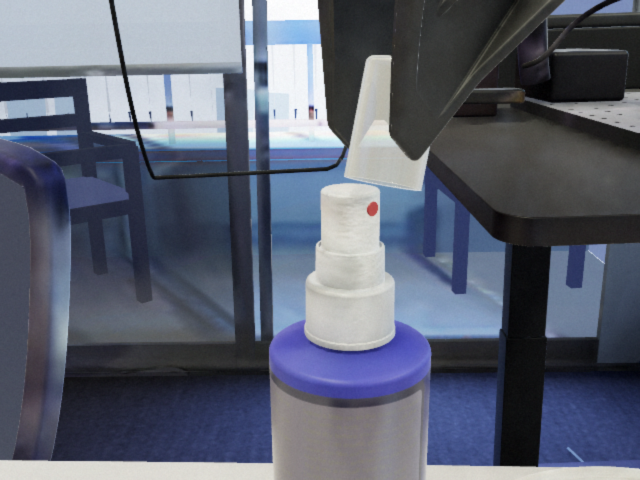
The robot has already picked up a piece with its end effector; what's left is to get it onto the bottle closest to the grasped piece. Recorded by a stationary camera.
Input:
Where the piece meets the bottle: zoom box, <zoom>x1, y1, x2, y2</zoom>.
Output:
<zoom>280, 70, 490, 280</zoom>
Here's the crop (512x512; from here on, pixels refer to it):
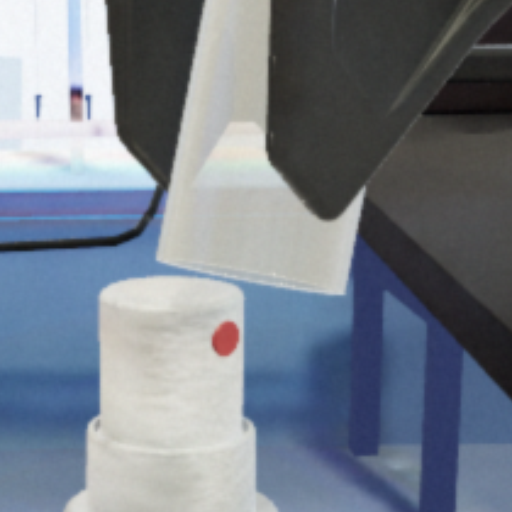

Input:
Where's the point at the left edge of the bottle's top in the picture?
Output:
(98, 289)

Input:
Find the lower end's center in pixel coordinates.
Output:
(249, 277)

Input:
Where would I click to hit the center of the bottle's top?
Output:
(171, 289)

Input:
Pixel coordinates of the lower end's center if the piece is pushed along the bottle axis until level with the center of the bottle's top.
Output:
(249, 300)

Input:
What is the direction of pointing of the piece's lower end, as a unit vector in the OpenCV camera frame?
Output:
[-0.17, 0.97, 0.15]

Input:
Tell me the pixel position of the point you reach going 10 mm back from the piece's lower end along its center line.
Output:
(266, 191)

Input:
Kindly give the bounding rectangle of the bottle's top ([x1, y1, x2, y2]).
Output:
[100, 274, 244, 306]

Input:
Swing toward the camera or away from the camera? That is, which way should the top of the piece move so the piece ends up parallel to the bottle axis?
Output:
toward

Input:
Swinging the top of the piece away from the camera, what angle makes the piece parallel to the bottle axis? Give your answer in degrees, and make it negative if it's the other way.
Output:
-9

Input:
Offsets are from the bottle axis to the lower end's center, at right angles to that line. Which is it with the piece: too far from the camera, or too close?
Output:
Too close to the camera, 5.7 mm.

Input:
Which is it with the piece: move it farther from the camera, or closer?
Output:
Move it farther from the camera, 5.7 mm.

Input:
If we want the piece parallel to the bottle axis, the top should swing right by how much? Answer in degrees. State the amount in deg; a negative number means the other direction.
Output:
-10

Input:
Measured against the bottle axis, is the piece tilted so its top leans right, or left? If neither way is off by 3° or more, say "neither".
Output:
right
